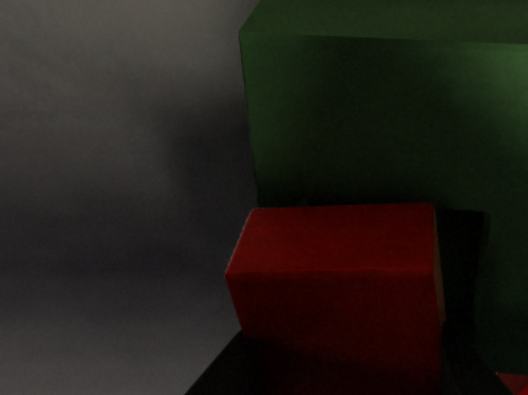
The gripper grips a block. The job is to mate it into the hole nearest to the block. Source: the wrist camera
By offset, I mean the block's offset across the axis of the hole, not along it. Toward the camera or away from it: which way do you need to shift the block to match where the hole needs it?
Away
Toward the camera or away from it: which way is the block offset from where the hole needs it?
Toward
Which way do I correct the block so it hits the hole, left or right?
right
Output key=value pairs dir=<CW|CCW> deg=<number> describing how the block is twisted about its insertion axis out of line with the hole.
dir=CCW deg=8
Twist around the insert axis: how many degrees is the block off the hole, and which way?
8°, counterclockwise
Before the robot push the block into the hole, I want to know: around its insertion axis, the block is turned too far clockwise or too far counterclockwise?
Too far counterclockwise
